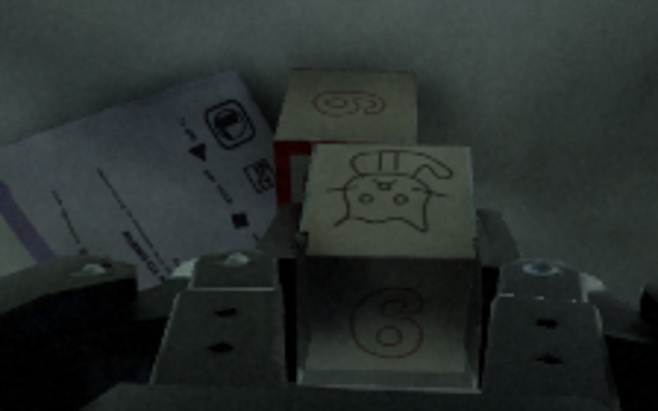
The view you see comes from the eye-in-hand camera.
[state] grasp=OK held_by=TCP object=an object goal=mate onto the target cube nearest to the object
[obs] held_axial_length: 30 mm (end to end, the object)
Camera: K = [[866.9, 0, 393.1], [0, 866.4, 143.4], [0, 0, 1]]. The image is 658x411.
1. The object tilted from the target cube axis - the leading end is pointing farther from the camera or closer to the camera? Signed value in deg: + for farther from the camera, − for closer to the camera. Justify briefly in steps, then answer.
If it were straight, the object would be seen about 37° from end-on
It's seen about 41° from end-on
Its tail end leans 41 - 37 = 4° farther from the camera, so its leading end points closer to the camera
=> -4
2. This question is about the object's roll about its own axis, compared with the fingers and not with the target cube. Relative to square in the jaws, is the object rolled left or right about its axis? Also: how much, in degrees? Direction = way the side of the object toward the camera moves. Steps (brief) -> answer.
Across its leading end, its midline runs from (315, 201) to (466, 203)
Square in the fingers, that would run from (315, 200) to (466, 204)
So it's rolled about 1° left
=> left, 1°
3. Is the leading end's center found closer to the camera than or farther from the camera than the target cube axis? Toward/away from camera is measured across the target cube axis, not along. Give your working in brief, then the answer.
Leading end at (391, 202), target cube at (344, 201)
Gap along the axis ≈ 8.9 mm
Pushed straight on, it lands at (392, 176)
Its miss has a component of 28.9 px closer to the camera
Scale that way ≈ 3.86 px/mm
Offset = 28.9 / 3.86 = 7.5 mm
=> closer
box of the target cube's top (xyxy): [272, 140, 416, 258]
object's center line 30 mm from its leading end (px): (386, 318)
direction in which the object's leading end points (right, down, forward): [0.02, -0.61, 0.79]
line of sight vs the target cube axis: 37°
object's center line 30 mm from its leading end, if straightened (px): (386, 308)
